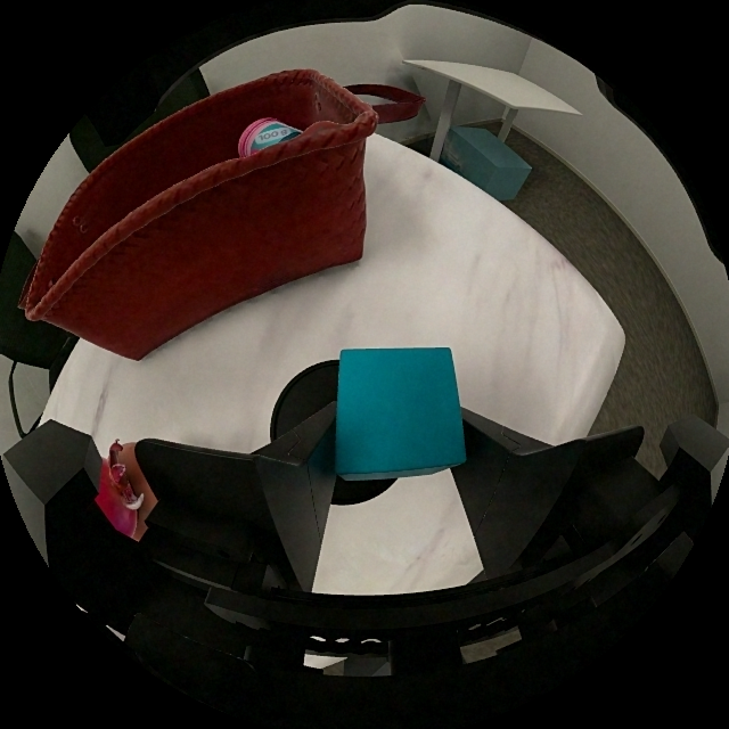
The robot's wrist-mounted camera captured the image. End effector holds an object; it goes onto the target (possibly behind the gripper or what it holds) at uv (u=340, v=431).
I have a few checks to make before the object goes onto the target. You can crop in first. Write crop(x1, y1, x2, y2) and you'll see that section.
crop(220, 260, 580, 620)
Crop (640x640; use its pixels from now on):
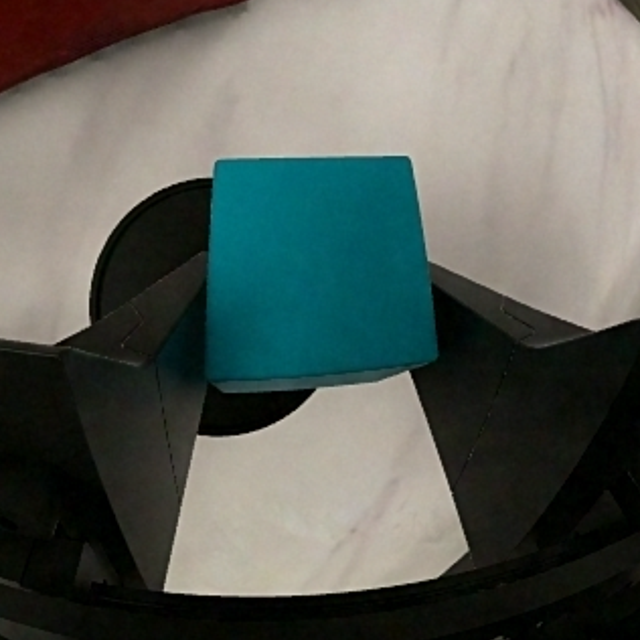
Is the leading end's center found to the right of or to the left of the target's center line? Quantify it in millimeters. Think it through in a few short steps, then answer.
Leading end at [301, 308], target at [213, 306]
Gap along the axis ≈ 32.9 mm
Pushed straight on, it lands at [290, 305]
Its miss has a component of 76.6 px right
Scale that way ≈ 3.06 px/mm
Offset = 76.6 / 3.06 = 25.0 mm
Answer: right, 25.0 mm
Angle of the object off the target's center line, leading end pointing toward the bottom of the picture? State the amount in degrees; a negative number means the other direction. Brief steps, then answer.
Leading end at [301, 308]
30 mm back along its center line: [319, 272]
If it were straight, that would be at [318, 313]
The difference has a component of 41.2 px toward the top of the picture
At about 5.08 px/mm, that's 41.2 / 5.08 = 8.1 mm
Its rear end leans asin(8.1 / 30) = 16° that way, so its leading end points toward the bottom of the picture
Answer: 16
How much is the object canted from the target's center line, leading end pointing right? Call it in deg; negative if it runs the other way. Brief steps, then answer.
Leading end at [301, 308]
30 mm back along its center line: [319, 272]
If it were straight, that would be at [318, 313]
The difference has a component of 2.2 px right
At about 5.06 px/mm, that's 2.2 / 5.06 = 0.4 mm
Its rear end leans asin(0.4 / 30) = 1° that way, so its leading end points left
Answer: -1
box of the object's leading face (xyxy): [220, 230, 382, 392]
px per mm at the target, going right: 3.0
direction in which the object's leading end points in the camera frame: [-0.03, 0.48, 0.87]
